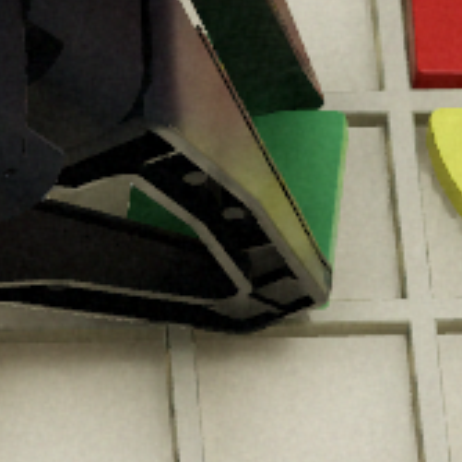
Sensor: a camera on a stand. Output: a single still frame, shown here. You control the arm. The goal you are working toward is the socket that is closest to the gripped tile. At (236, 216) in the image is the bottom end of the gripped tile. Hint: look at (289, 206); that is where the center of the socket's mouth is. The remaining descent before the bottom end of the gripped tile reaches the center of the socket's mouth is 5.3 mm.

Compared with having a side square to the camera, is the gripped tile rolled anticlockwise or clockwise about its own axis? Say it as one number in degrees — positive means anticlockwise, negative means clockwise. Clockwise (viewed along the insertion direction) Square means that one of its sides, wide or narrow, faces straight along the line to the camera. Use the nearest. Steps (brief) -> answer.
Across its leading end, its midline runs from (134, 211) to (339, 220)
Square to the camera, that would run from (135, 237) to (338, 194)
So it's rolled about 16° clockwise
Answer: -16
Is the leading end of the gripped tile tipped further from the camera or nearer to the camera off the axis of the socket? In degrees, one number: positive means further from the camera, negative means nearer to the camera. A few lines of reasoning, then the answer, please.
Leading end at (236, 216)
10 mm back along its center line: (227, 174)
If it were straight, that would be at (244, 174)
The difference has a component of 3.1 px nearer to the camera
At about 7.14 px/mm, that's 3.1 / 7.14 = 0.4 mm
Its rear end leans asin(0.4 / 10) = 2° that way, so its leading end points further from the camera
Answer: 2
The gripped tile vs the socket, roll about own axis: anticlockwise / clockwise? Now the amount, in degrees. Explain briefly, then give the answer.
Across its leading end, its midline runs from (134, 211) to (339, 220)
Matched to the socket, that would run from (133, 228) to (339, 203)
So it's rolled about 11° clockwise
Answer: Clockwise, 11°
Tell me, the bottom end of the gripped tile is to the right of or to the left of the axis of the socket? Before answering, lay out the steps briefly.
Leading end at (236, 216), socket at (289, 206)
Gap along the axis ≈ 5.3 mm
Pushed straight in, it lands at (232, 237)
Its miss has a component of 50.1 px to the left
Scale that way ≈ 8.19 px/mm
Offset = 50.1 / 8.19 = 6.1 mm
Answer: Left
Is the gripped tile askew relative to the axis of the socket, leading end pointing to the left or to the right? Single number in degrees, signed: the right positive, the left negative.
11
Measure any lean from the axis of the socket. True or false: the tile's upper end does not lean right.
true
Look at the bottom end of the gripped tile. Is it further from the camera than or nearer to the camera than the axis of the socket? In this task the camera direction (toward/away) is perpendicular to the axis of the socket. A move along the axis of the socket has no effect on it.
Nearer
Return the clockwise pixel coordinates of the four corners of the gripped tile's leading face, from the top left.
(145, 122), (349, 130), (329, 311), (122, 302)
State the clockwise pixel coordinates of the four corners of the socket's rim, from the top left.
(174, 115), (387, 111), (407, 298), (190, 303)
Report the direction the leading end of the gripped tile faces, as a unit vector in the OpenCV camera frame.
[0.13, 0.48, 0.87]
